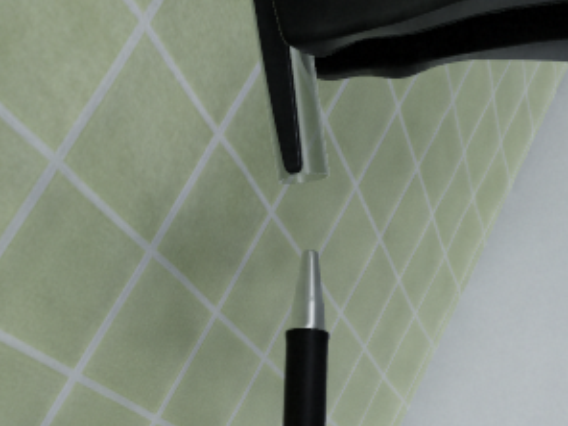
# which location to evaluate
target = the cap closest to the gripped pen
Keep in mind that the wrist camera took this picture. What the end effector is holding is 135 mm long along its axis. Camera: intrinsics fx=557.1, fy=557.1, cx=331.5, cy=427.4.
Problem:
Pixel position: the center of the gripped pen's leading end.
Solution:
[310, 251]
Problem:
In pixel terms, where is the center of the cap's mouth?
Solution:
[304, 179]
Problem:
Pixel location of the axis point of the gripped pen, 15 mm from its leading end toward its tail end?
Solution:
[307, 330]
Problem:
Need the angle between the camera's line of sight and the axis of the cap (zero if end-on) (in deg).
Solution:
81
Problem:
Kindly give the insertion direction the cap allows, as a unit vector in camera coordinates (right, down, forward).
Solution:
[-0.14, -0.95, -0.27]
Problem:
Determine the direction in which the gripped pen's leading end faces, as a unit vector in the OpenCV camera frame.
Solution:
[0.03, -1.00, 0.01]
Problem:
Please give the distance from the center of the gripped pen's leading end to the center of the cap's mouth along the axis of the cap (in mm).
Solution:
13.2
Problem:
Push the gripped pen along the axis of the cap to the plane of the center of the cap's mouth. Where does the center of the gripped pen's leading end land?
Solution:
[299, 177]
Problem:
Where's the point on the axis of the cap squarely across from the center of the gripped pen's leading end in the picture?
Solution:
[314, 251]
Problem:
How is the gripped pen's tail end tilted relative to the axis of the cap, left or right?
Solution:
left
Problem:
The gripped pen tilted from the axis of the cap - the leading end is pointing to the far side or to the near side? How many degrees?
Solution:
16° to the far side
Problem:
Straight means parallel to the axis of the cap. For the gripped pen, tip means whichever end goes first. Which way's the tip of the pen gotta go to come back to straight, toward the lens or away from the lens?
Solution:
Toward
